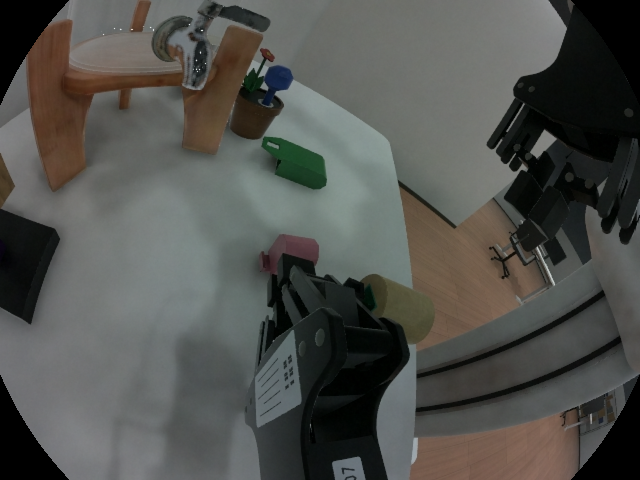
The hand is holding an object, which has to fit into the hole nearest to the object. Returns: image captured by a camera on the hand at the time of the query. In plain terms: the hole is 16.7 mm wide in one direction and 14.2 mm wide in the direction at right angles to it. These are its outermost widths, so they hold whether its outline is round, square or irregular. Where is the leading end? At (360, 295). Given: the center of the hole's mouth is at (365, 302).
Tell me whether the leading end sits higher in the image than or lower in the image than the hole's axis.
higher
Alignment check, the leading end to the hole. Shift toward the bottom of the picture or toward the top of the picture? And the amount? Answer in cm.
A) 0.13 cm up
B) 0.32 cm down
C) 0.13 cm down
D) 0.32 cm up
B
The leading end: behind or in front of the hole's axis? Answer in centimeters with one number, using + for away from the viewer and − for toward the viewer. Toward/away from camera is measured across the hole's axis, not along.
+0.45
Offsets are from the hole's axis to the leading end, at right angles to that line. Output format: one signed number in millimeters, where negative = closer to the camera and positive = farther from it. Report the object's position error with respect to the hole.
4.5
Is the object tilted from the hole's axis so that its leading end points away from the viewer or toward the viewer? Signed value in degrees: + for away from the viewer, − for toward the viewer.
-8
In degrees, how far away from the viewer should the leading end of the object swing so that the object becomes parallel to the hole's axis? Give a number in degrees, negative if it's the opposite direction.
+8
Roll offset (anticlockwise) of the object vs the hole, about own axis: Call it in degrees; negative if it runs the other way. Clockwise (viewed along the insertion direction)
-7
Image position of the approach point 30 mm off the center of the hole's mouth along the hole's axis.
(321, 287)
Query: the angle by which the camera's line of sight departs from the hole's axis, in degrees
55 deg
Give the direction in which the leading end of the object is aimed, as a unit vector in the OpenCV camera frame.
[0.89, 0.41, 0.20]
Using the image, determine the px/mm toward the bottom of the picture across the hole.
1.7
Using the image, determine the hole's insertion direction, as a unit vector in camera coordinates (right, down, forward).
[0.86, 0.39, 0.33]
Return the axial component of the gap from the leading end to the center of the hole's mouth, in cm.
0.22 cm
